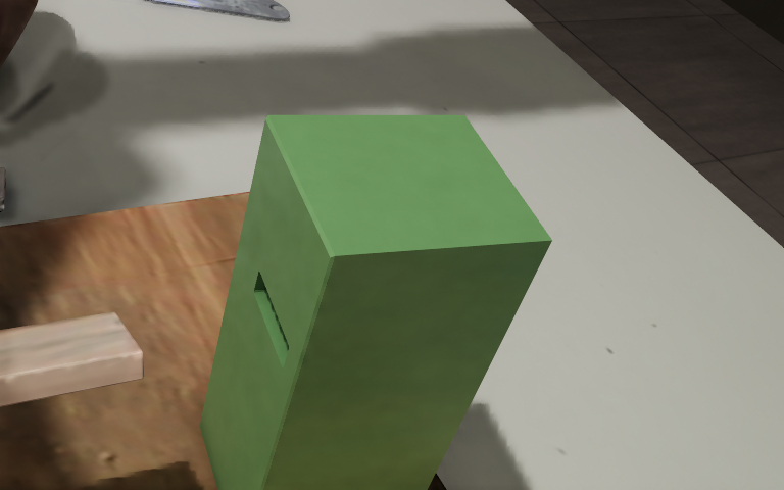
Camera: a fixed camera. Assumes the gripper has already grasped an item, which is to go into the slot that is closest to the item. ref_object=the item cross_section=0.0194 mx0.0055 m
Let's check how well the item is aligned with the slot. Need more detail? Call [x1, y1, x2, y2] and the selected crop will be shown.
[20, 130, 350, 460]
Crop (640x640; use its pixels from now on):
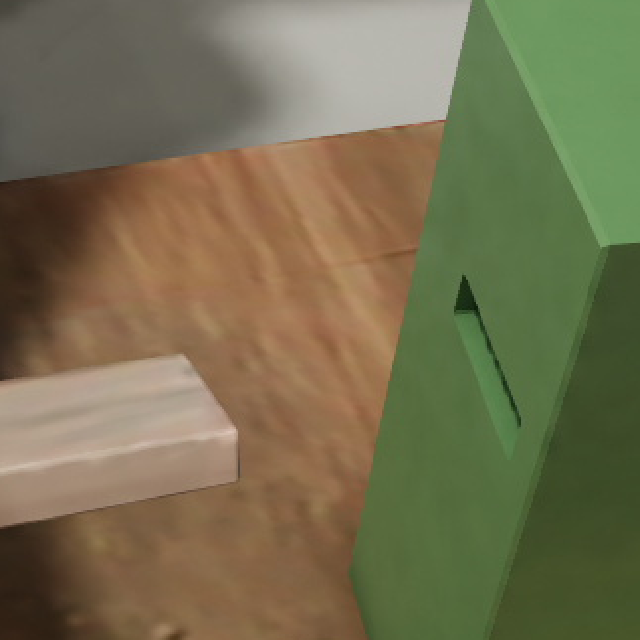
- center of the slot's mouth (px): [485, 365]
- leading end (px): [212, 414]
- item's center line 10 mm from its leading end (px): [101, 433]
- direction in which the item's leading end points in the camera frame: [0.87, -0.13, 0.48]
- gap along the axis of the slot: 26.1 mm
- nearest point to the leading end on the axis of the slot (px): [215, 392]

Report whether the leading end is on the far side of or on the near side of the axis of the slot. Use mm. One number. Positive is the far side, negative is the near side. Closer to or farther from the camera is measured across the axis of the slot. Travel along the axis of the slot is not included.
2.3

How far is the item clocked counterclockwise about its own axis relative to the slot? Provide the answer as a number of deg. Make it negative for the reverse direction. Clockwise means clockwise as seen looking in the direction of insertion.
25

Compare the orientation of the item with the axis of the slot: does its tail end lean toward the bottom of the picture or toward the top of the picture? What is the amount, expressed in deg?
4° down

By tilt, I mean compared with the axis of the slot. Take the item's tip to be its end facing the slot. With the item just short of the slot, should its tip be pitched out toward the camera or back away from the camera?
Out toward the camera
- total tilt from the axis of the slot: 4°
